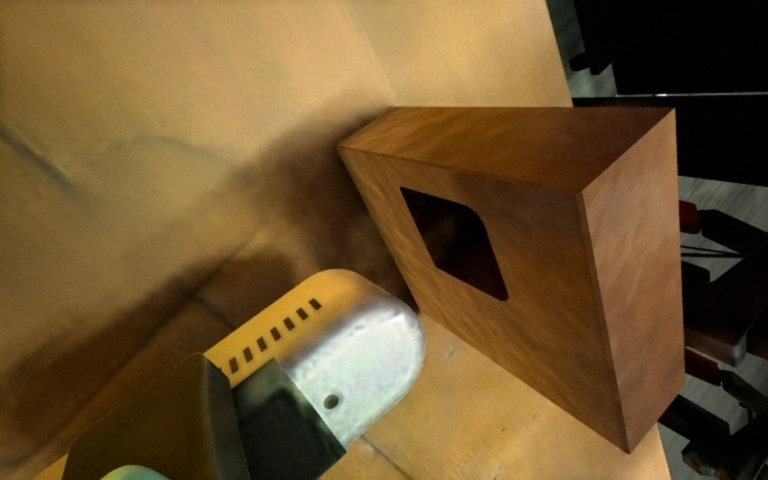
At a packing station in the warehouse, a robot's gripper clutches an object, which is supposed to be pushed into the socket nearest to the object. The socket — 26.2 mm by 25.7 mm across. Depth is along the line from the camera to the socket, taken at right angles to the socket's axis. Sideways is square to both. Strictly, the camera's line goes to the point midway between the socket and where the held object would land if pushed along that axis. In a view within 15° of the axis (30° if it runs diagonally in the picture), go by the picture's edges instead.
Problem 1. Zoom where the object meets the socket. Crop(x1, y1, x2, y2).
crop(130, 10, 570, 450)
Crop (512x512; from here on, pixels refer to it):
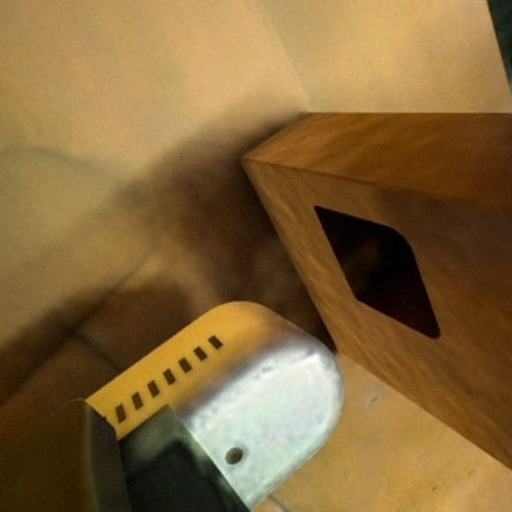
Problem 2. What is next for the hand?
Turn the object 8 degrees clockwise, as seen from its rear end. Move the object 1.6 mm up in the image and 1.8 mm toward the camera. Then guide it straight in.
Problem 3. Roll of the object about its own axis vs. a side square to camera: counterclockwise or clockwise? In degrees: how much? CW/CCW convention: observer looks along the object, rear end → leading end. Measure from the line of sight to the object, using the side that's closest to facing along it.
clockwise, 31 degrees
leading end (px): [307, 339]
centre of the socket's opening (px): [375, 271]
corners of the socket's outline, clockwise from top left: [311, 203], [405, 231], [445, 346], [355, 299]
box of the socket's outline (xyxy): [311, 203, 445, 346]
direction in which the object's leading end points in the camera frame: [0.77, -0.57, 0.28]
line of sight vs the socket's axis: 66 degrees
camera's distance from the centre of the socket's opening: 9.1 cm
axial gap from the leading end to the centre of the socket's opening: 17.9 mm
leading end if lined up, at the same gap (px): [304, 331]
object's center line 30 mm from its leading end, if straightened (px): [169, 455]
